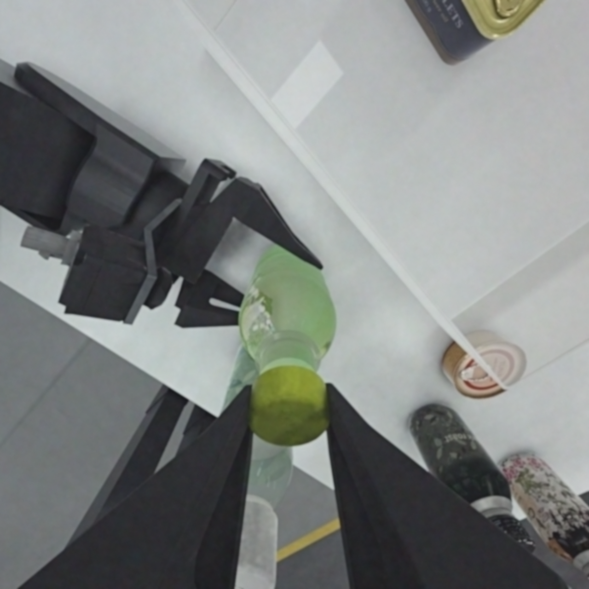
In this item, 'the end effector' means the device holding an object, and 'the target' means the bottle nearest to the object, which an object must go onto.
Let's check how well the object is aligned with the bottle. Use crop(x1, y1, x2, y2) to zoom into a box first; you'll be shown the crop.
crop(230, 310, 360, 440)
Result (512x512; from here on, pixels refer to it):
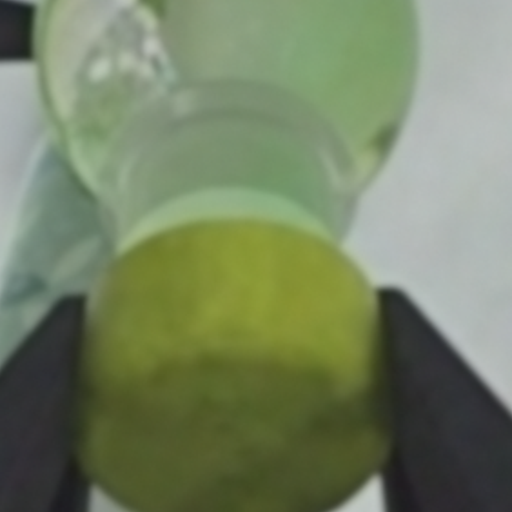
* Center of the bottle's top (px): (229, 283)
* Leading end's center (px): (233, 326)
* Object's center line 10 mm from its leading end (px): (232, 413)
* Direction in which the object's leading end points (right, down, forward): [-0.02, -0.49, 0.87]
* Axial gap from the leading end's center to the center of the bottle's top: 8.2 mm
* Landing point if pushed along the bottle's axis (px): (232, 271)
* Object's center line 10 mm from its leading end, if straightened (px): (234, 406)
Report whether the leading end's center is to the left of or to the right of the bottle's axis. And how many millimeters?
Right, 0.3 mm
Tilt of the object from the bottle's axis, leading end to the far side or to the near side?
Near side
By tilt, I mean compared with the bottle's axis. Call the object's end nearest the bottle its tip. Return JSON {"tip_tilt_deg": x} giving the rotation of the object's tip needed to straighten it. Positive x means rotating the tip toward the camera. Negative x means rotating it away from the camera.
{"tip_tilt_deg": -6}
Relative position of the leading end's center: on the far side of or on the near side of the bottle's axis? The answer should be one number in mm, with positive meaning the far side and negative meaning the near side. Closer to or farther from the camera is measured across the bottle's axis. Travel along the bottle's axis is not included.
-1.7
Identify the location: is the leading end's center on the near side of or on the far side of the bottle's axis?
Near side
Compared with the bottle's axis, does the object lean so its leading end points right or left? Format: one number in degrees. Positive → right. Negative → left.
1
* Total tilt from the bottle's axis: 6°
